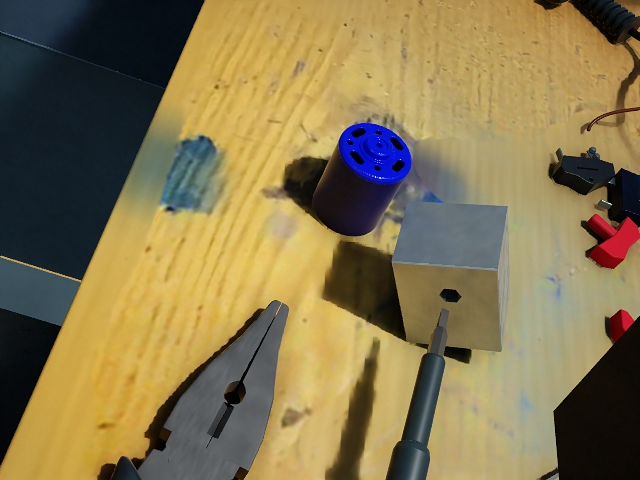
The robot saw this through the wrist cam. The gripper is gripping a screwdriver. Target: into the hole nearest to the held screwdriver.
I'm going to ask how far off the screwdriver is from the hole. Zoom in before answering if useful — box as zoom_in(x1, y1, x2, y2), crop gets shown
zoom_in(390, 250, 530, 390)
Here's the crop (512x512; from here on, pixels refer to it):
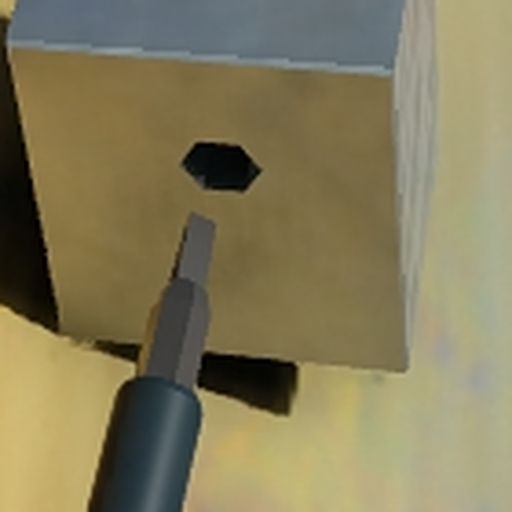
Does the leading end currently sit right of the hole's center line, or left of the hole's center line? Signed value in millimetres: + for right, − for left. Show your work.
Leading end at x=203, y=217, hole at x=220, y=167
Gap along the axis ≈ 6.0 mm
Pushed straight in, it lands at x=214, y=162
Its miss has a component of 7.1 px left
Scale that way ≈ 11.92 px/mm
Offset = 7.1 / 11.92 = 0.6 mm
=> -0.6
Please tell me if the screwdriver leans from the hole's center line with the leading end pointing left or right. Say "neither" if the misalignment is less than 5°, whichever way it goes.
neither
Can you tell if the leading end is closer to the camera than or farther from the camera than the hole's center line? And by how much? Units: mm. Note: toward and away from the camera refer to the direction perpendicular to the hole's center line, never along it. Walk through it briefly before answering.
Leading end at x=203, y=217, hole at x=220, y=167
Gap along the axis ≈ 6.0 mm
Pushed straight in, it lands at x=214, y=162
Its miss has a component of 3.2 px closer to the camera
Scale that way ≈ 7.23 px/mm
Offset = 3.2 / 7.23 = 0.4 mm
=> closer, 0.4 mm
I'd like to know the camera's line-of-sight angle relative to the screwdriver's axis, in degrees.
57°
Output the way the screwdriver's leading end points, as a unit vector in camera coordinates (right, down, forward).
[0.29, -0.77, 0.57]
